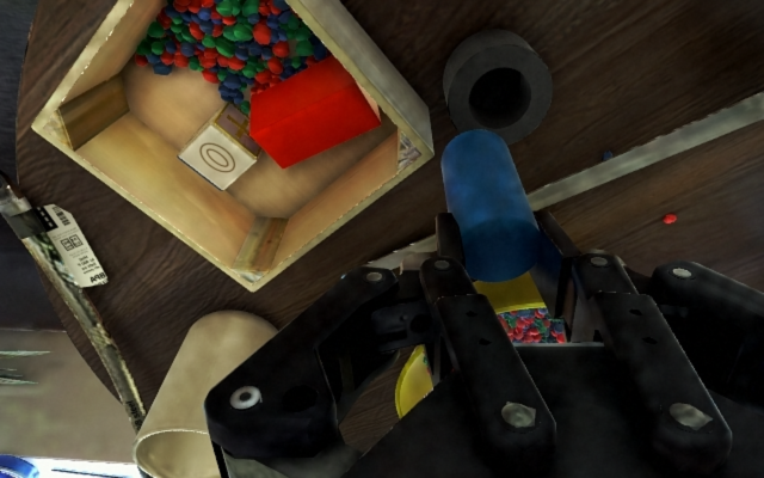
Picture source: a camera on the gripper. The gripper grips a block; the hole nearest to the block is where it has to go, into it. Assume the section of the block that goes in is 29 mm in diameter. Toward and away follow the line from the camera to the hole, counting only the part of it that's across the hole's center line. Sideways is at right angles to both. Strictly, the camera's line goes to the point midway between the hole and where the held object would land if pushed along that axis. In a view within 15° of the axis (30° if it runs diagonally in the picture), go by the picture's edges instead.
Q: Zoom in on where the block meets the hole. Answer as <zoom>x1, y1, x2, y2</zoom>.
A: <zoom>350, 10, 690, 350</zoom>
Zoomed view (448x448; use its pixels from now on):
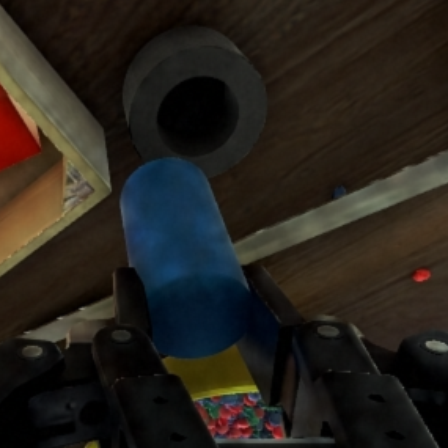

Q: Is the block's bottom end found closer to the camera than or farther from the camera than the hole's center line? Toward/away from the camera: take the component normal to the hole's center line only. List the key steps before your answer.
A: Leading end at (164, 197), hole at (197, 118)
Gap along the axis ≈ 41.6 mm
Pushed straight in, it lands at (150, 149)
Its miss has a component of 9.3 px farther from the camera
Scale that way ≈ 2.5 px/mm
Offset = 9.3 / 2.5 = 3.7 mm
Answer: farther

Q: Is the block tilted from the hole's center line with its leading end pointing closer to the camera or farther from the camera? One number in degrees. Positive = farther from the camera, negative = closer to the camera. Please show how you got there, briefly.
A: If it were straight, the block would be seen about 27° from end-on
It's seen about 31° from end-on
Its tail end leans 31 - 27 = 4° farther from the camera, so its leading end points closer to the camera
Answer: -4

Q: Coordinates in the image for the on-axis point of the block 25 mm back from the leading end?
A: (175, 240)

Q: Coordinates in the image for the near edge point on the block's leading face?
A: (148, 161)

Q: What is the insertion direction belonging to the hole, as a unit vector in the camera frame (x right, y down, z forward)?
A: [0.04, -0.58, 0.81]

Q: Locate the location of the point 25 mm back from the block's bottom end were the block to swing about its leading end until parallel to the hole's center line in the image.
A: (175, 235)
